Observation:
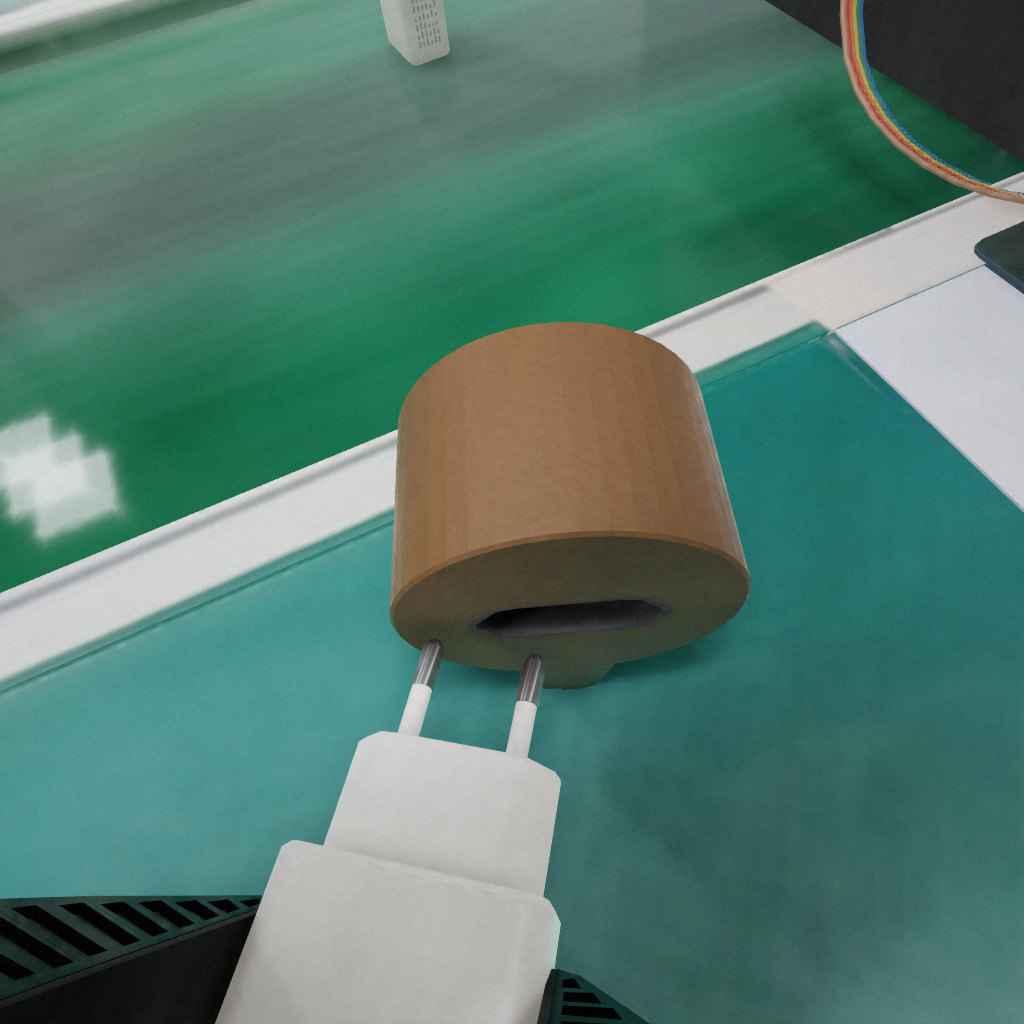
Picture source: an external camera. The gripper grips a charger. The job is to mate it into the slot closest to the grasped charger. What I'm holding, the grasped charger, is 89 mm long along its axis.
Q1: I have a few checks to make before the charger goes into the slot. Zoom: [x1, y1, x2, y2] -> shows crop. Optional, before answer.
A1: [200, 404, 820, 1024]
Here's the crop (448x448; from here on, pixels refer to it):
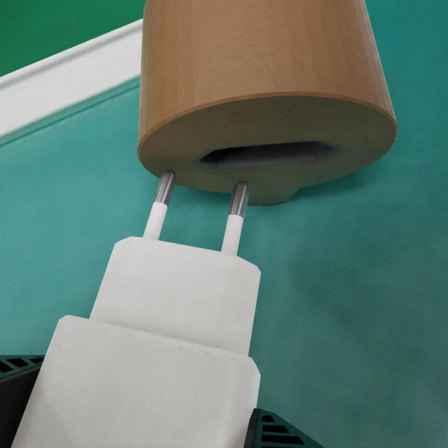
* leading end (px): (206, 176)
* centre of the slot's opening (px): (266, 155)
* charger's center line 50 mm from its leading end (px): (145, 421)
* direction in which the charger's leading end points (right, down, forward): [0.20, -0.79, 0.58]
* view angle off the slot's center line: 69 deg
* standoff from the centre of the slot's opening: 5 mm
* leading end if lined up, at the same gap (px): (268, 174)
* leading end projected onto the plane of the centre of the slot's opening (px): (205, 157)
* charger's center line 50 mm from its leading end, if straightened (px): (214, 425)
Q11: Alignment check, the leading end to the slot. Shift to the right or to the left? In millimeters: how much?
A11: right, 16 mm
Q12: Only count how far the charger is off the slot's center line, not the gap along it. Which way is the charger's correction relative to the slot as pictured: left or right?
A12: Right
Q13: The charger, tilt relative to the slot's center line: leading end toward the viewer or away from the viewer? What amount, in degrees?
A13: away, 6 deg
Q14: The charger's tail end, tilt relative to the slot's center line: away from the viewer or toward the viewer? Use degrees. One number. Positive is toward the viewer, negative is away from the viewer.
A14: 6
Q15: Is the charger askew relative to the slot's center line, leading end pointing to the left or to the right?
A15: right
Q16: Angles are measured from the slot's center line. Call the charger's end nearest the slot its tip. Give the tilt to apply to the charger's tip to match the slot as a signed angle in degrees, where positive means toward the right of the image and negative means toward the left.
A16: -15°
